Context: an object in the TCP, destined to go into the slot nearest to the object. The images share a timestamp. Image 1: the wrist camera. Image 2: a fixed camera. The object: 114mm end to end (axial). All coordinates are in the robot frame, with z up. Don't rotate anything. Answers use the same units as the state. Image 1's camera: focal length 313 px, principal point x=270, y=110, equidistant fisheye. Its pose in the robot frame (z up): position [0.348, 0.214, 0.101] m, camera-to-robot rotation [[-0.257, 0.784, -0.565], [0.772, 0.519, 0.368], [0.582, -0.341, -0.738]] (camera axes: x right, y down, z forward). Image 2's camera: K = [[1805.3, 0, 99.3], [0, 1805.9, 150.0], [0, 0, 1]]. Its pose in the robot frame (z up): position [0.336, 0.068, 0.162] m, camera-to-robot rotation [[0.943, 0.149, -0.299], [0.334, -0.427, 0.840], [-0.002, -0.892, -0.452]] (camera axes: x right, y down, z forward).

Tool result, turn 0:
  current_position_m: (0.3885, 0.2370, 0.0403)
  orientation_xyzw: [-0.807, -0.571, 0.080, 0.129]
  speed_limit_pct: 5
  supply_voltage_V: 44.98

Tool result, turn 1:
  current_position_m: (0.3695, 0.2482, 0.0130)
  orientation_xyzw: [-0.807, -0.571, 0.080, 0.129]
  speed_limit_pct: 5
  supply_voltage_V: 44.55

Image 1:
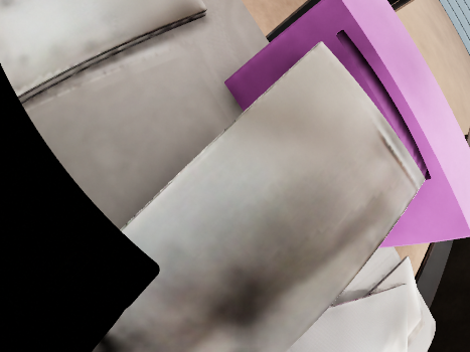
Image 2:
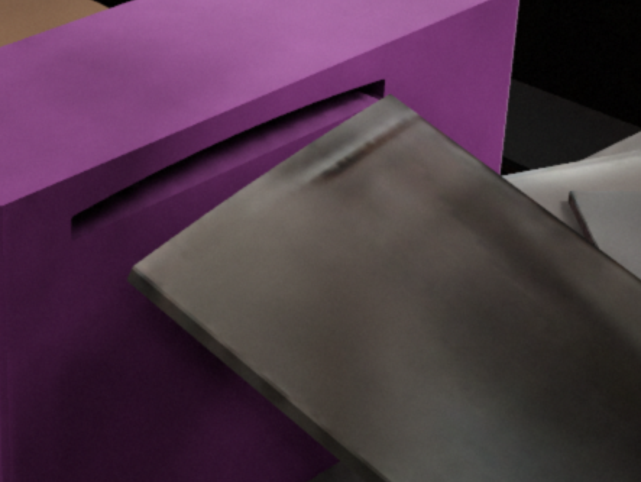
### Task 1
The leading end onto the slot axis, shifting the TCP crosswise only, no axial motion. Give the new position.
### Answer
(0.3701, 0.2493, 0.0141)

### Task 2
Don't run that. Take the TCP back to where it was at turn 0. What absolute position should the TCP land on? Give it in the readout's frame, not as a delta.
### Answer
(0.3885, 0.2370, 0.0403)
